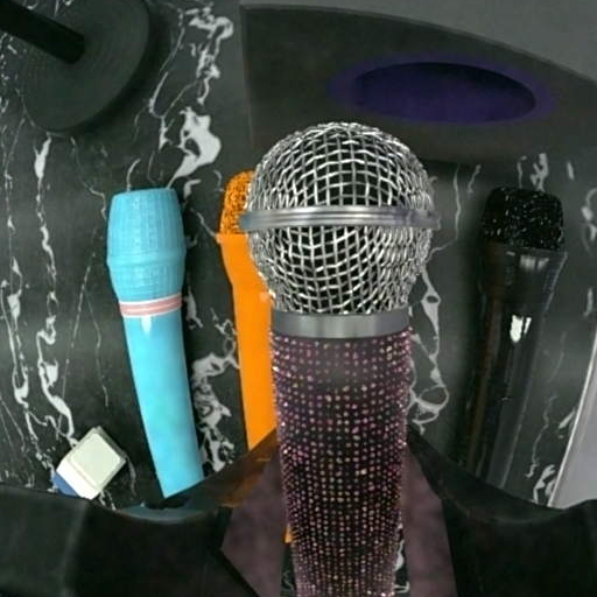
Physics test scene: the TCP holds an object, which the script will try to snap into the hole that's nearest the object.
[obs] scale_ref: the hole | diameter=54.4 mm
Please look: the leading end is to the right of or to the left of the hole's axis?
left
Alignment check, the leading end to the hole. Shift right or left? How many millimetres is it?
right, 27.2 mm
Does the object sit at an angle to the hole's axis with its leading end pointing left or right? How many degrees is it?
left, 1 degree
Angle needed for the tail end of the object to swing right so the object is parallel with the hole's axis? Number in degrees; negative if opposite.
-1
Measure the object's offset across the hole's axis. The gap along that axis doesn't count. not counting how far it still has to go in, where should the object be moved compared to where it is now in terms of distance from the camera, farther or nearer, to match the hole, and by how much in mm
farther, 11.8 mm
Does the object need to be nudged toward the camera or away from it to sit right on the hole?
Away from it
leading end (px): [339, 126]
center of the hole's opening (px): [441, 98]
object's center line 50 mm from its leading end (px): [339, 309]
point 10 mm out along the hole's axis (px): [440, 129]
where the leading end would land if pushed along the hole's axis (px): [341, 80]
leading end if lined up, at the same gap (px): [440, 140]
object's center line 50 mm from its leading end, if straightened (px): [335, 309]
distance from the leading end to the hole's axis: 29.6 mm
